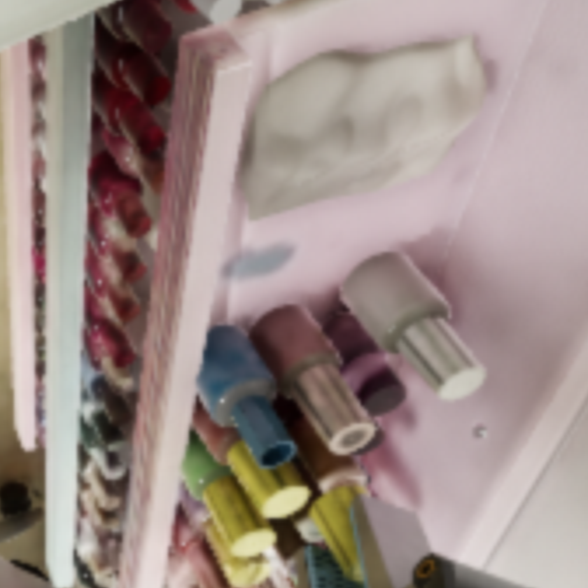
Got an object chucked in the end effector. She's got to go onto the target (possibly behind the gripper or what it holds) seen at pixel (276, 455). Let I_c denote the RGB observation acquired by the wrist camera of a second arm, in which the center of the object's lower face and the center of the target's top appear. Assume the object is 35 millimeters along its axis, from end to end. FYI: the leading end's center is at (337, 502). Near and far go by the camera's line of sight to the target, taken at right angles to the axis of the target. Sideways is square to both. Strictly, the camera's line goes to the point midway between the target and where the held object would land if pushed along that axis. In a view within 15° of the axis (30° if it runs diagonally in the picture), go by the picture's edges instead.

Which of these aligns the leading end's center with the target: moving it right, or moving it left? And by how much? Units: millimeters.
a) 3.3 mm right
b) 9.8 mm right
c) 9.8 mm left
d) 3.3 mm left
c
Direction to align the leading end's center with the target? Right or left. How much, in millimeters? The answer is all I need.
Left, 9.8 mm
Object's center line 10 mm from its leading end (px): (348, 520)
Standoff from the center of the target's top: 35.8 mm
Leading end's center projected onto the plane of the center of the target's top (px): (301, 445)
